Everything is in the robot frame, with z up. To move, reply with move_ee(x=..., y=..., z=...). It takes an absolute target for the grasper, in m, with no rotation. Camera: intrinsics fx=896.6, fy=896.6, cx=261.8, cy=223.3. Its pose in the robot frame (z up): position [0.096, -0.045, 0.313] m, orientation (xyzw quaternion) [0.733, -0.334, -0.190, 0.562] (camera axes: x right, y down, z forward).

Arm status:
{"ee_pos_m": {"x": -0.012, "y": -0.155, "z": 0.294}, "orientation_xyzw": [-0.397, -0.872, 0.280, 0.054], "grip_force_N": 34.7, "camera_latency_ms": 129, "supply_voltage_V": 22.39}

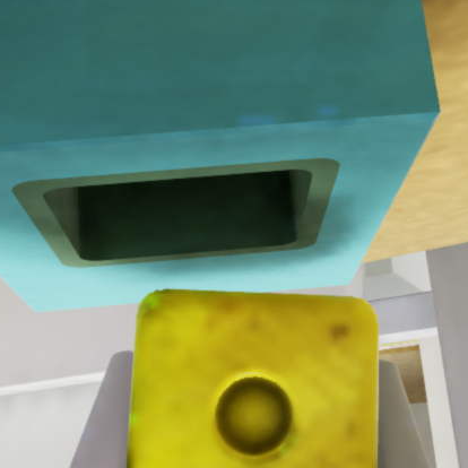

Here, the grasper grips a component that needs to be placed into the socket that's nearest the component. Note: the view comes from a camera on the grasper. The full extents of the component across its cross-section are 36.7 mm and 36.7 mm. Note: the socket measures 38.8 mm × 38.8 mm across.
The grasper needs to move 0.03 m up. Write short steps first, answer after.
Now at {"x": -0.012, "y": -0.155, "z": 0.294}
Move by {"x": 0.000, "y": 0.000, "z": 0.030}
x: -0.012 + 0.000 = -0.012
y: -0.155 + 0.000 = -0.155
z: 0.294 + 0.030 = 0.324
So: move_ee(x=-0.012, y=-0.155, z=0.324)
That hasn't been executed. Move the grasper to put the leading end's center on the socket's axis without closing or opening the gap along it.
move_ee(x=-0.012, y=-0.140, z=0.294)
